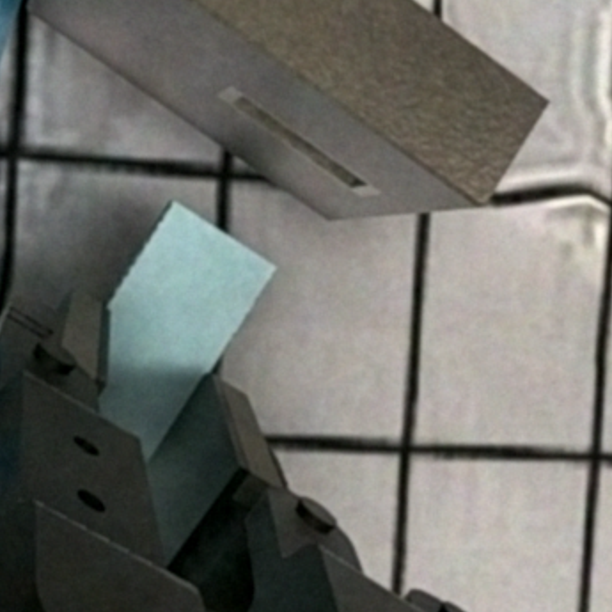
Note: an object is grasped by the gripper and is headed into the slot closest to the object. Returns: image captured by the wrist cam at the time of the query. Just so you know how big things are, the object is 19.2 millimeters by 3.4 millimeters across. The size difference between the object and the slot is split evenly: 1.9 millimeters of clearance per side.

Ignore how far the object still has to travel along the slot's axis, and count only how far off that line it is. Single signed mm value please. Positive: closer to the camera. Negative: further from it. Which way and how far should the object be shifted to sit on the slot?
5

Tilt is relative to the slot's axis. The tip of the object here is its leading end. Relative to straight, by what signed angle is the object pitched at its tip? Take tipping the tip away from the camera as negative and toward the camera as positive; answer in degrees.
+5.9°

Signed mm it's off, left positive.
2 mm

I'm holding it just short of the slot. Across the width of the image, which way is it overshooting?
To the left.

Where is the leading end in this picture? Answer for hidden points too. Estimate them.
[223, 233]

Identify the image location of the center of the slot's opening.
[298, 143]

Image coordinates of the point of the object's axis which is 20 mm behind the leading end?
[154, 343]

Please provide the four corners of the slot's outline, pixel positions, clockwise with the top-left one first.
[229, 102], [242, 95], [369, 185], [350, 188]

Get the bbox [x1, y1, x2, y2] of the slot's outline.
[229, 95, 369, 188]

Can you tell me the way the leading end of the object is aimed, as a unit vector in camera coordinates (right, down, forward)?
[0.53, -0.84, -0.04]

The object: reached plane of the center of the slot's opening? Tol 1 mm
No

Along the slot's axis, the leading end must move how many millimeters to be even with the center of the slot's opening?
17 mm

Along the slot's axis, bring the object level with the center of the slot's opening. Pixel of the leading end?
[281, 143]

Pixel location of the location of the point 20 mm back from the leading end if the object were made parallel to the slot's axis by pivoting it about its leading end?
[153, 343]
